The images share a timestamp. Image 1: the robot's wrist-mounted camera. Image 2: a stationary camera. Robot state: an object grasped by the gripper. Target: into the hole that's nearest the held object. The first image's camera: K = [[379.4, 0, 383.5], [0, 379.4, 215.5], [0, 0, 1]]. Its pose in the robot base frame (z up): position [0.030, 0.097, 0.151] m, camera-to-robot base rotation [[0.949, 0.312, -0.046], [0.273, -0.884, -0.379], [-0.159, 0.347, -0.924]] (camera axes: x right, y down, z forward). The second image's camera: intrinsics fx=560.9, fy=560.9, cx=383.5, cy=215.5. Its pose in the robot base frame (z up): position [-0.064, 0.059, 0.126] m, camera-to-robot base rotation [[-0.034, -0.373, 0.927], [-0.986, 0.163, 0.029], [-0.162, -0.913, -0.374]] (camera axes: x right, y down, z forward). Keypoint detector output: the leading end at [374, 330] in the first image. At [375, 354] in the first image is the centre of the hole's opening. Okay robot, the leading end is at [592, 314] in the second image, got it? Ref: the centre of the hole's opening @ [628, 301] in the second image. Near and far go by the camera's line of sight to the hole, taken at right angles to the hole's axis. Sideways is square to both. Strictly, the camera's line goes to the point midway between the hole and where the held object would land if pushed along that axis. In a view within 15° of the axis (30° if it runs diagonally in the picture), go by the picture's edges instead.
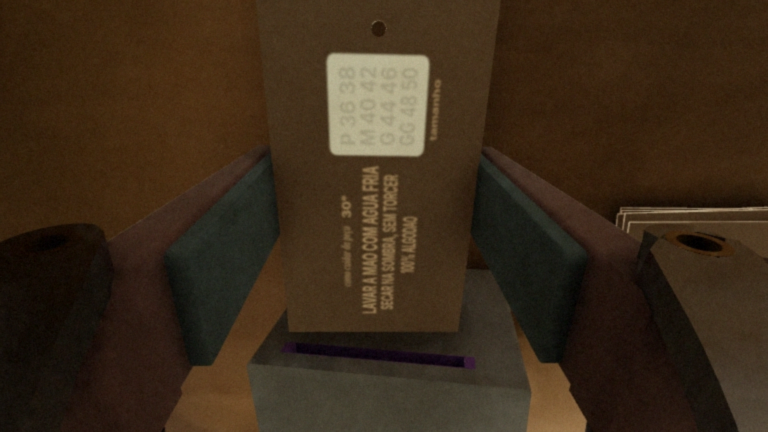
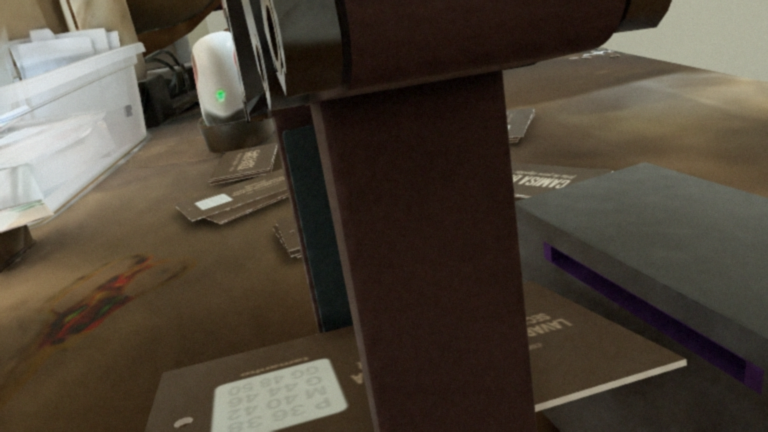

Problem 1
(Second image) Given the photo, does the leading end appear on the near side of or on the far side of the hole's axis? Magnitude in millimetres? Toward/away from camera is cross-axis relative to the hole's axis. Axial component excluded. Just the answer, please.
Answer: 0.1 mm to the near side
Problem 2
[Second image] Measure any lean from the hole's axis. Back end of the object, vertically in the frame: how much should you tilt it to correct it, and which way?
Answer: 5°, down
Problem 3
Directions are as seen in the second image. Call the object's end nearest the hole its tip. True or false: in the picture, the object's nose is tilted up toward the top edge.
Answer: False
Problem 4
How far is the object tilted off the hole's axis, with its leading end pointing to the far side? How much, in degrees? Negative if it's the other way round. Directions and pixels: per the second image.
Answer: -1
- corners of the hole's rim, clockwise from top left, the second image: [550, 246], [746, 361], [744, 383], [551, 262]
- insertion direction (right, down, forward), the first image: [0.03, 0.94, 0.35]
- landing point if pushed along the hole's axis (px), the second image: [628, 300]
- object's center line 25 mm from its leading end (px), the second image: [479, 344]
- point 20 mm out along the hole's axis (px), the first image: [372, 298]
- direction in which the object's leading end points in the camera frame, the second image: [0.96, -0.20, 0.22]
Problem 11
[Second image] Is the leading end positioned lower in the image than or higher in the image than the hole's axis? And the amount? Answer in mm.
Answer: 0.1 mm higher
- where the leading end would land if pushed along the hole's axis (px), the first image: [375, 354]
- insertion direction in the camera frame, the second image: [0.93, -0.27, 0.26]
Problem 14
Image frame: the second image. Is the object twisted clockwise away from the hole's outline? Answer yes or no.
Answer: No
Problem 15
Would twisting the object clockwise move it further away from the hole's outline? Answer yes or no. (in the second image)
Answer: No
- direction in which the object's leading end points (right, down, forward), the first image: [-0.02, 0.91, 0.41]
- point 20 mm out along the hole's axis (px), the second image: [546, 332]
